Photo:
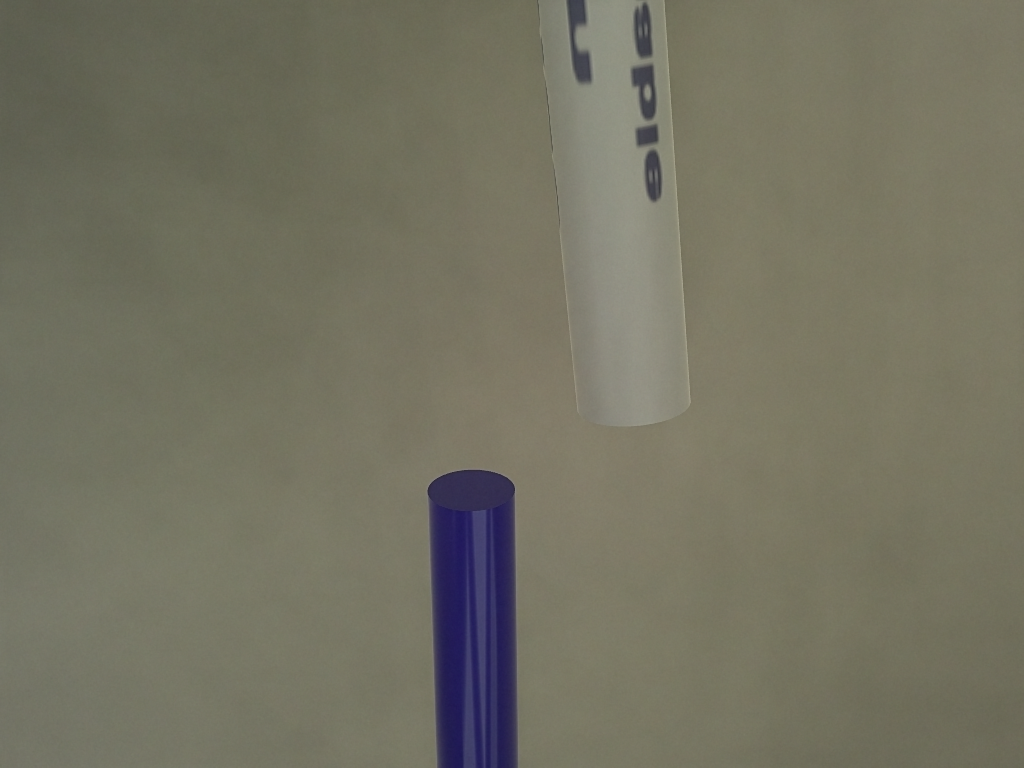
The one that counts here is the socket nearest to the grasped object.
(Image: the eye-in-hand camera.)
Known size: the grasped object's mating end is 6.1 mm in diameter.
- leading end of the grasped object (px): (471, 489)
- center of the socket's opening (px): (633, 404)
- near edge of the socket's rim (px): (638, 422)
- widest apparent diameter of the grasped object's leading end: 88 px
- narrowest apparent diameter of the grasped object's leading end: 42 px
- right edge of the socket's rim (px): (680, 399)
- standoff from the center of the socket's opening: 2.4 mm
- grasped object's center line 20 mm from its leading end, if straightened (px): (504, 734)
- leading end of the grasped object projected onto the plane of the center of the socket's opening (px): (466, 457)

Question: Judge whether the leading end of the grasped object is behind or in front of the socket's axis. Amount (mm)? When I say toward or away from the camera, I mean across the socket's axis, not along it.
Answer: in front, 6.5 mm

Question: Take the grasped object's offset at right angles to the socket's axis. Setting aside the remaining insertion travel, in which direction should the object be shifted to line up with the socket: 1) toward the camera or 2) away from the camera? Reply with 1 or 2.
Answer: 2

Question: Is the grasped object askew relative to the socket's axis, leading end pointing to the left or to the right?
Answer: right

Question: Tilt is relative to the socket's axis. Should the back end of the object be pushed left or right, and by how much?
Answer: Right, 6°

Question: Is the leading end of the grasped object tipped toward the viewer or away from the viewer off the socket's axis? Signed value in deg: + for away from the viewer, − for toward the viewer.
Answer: -4
